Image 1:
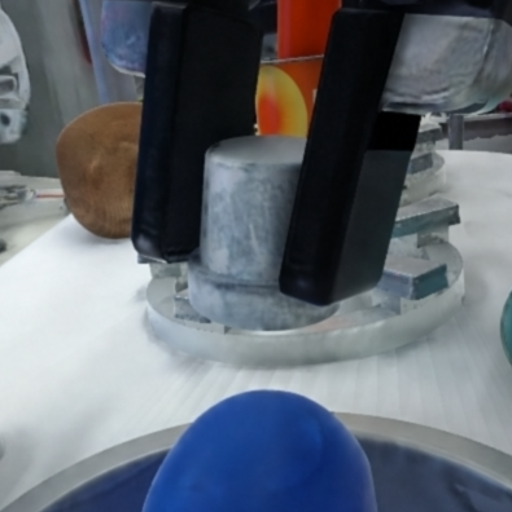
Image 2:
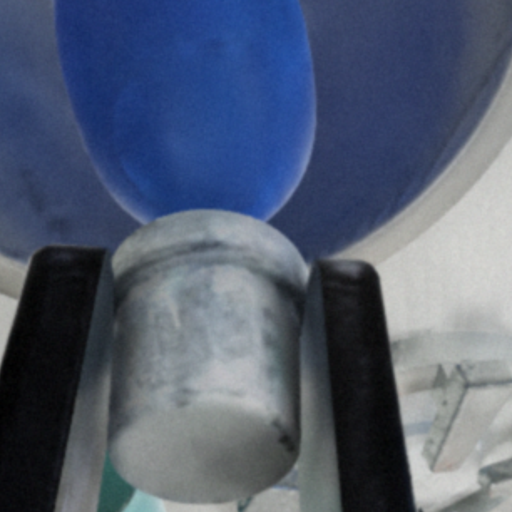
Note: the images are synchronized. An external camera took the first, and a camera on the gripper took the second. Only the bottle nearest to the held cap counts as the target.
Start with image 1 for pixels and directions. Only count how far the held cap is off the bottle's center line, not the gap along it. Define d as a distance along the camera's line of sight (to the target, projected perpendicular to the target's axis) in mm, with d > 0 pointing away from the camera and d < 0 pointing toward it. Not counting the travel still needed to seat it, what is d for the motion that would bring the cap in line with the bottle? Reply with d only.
-1.1
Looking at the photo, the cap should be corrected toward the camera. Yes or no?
Yes
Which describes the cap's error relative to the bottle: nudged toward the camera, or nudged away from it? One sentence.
It's nudged away from the camera.
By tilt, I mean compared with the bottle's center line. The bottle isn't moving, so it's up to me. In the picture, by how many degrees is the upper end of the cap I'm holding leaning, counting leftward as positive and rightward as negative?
-7°
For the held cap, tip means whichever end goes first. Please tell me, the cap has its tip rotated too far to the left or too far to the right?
Too far to the left.
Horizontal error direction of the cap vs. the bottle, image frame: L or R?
R
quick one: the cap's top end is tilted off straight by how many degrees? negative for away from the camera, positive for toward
+3°
